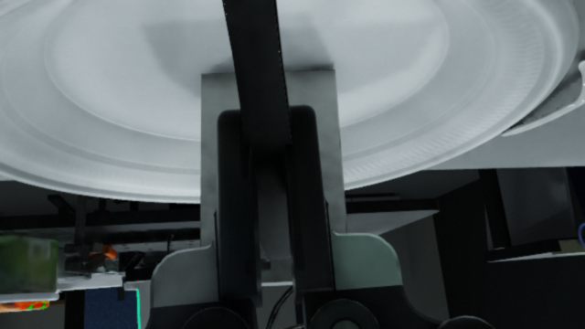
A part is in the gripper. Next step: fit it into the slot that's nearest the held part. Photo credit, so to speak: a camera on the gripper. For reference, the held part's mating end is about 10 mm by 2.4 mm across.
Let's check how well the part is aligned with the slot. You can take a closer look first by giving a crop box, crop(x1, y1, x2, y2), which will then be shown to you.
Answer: crop(200, 179, 350, 329)
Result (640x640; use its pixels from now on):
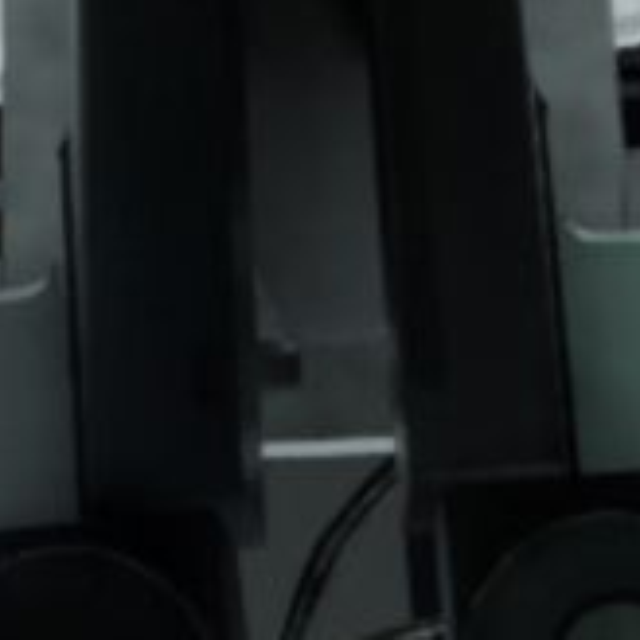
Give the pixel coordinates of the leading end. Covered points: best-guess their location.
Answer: x=334, y=333
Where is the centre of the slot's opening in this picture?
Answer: x=229, y=366
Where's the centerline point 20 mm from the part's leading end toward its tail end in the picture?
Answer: x=320, y=227
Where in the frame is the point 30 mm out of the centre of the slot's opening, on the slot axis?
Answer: x=205, y=335
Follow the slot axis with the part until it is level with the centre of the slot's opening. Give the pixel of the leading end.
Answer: x=335, y=354
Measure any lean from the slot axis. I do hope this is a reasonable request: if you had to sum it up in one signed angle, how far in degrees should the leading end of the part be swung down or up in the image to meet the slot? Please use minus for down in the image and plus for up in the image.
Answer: +15°
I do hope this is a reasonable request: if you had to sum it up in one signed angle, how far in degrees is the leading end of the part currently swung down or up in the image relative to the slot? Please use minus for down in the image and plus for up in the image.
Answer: -15°
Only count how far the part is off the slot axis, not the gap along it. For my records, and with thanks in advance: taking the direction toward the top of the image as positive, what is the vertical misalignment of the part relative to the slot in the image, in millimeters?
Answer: +1.0 mm
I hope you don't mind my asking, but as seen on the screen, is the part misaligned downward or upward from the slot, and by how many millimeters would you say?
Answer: Upward, 1.0 mm
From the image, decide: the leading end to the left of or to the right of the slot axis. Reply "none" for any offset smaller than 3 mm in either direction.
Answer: right
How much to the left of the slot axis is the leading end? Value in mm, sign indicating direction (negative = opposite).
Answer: -8.7
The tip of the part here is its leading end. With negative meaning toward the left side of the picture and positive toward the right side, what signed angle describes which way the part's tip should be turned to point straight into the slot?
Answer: -3°
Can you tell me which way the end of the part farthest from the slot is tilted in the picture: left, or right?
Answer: Left
